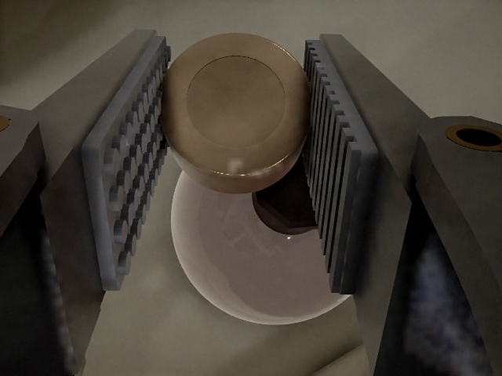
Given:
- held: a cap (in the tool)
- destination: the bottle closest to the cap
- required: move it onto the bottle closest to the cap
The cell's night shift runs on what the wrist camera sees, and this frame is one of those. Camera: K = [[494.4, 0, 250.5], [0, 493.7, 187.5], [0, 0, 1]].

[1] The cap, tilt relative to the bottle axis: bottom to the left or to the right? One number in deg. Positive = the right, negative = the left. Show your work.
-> Bottom at (236, 128)
10 mm back along its center line: (236, 110)
If it were straight, that would be at (236, 114)
The difference has a component of 0.0 px to the left
At about 5.16 px/mm, that's 0.0 / 5.16 = 0.0 mm
Its back end leans asin(0.0 / 10) = 0° that way
Final answer: 0
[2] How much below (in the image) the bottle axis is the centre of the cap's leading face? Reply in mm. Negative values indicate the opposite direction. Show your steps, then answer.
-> Bottom at (236, 128), bottle at (303, 177)
Gap along the axis ≈ 7.2 mm
Pushed straight on, it lands at (236, 137)
Its miss has a component of 39.9 px toward the top of the picture
Scale that way ≈ 4.3 px/mm
Offset = 39.9 / 4.3 = 9.3 mm
Final answer: -9.3
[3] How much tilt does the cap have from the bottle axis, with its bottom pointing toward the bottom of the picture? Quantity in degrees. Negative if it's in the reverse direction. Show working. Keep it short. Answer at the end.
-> Bottom at (236, 128)
10 mm back along its center line: (236, 110)
If it were straight, that would be at (236, 114)
The difference has a component of 3.8 px toward the top of the picture
At about 4.95 px/mm, that's 3.8 / 4.95 = 0.8 mm
Its back end leans asin(0.8 / 10) = 5° that way, so its bottom points toward the bottom of the picture
Final answer: 5
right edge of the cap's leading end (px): (304, 129)
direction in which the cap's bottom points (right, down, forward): [-0.02, 0.24, 0.97]
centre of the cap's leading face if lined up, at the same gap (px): (308, 171)
